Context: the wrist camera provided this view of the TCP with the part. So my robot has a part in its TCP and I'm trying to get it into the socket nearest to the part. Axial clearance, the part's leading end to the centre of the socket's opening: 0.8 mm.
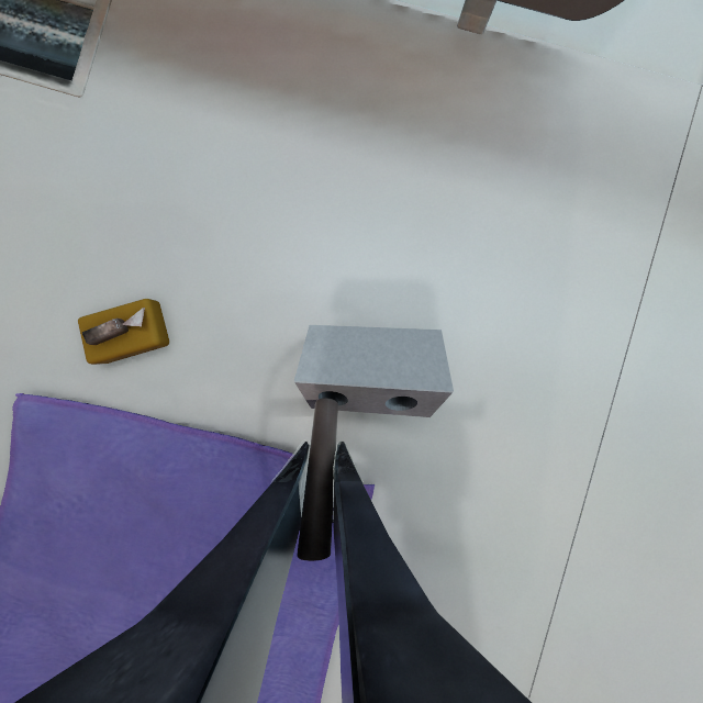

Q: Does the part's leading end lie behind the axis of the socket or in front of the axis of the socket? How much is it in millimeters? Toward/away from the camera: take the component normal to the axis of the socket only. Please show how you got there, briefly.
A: Leading end at (326, 403), socket at (333, 399)
Gap along the axis ≈ 0.8 mm
Pushed straight in, it lands at (327, 402)
Its miss has a component of 4.0 px away from the viewer
Scale that way ≈ 0.67 px/mm
Offset = 4.0 / 0.67 = 6.0 mm
=> 6.0 mm behind
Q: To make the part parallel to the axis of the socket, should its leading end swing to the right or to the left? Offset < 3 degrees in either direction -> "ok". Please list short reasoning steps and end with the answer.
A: Leading end at (326, 403)
50 mm back along its center line: (316, 528)
If it were straight, that would be at (306, 527)
The difference has a component of 10.1 px to the right
At about 2.59 px/mm, that's 10.1 / 2.59 = 3.9 mm
Its rear end leans asin(3.9 / 50) = 4° that way, so its leading end points to the left
=> Right
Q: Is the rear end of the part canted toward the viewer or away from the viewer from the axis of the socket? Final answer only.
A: Toward
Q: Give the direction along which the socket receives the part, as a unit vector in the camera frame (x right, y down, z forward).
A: [0.09, -0.82, 0.56]
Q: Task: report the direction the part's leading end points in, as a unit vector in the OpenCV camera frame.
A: [0.01, -0.81, 0.59]
